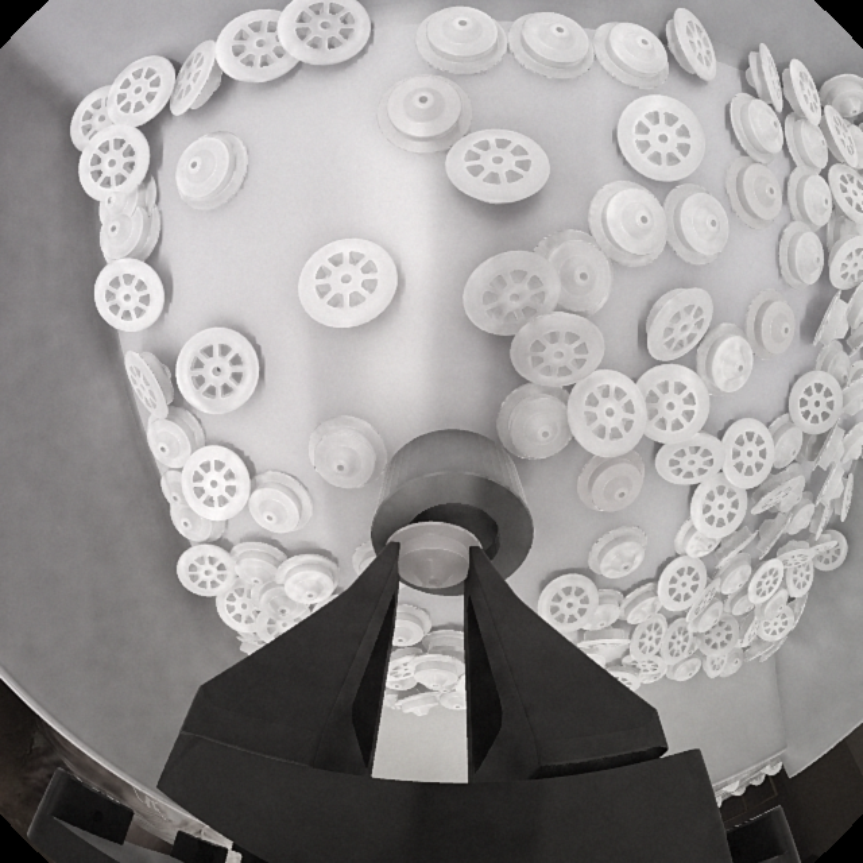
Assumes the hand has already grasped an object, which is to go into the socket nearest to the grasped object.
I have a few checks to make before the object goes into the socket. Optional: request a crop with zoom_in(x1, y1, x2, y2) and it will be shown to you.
zoom_in(280, 400, 520, 640)
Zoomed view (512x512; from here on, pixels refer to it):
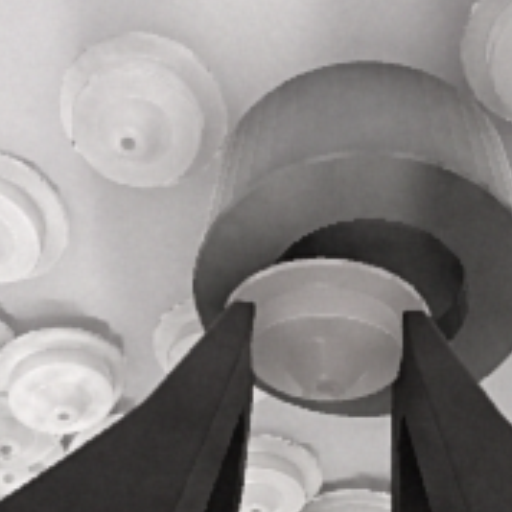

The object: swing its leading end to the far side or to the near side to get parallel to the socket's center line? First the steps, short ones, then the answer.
If it were straight, the object would be seen about 41° from end-on
It's seen about 54° from end-on
Its tail end leans 54 - 41 = 13° to the far side, so its leading end points to the near side
=> far side

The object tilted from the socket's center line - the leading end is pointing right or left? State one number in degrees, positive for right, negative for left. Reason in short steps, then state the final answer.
Leading end at [327, 318]
10 mm back along its center line: [324, 378]
If it were straight, that would be at [325, 368]
The difference has a component of 1.3 px left
At about 7.69 px/mm, that's 1.3 / 7.69 = 0.2 mm
Its tail end leans asin(0.2 / 10) = 1° that way, so its leading end points right
=> +1
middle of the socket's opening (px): [367, 303]
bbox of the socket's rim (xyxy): [263, 219, 469, 375]
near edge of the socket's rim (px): [368, 218]
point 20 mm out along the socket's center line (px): [370, 405]
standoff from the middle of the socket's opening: 3.8 mm
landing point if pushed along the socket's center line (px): [328, 301]
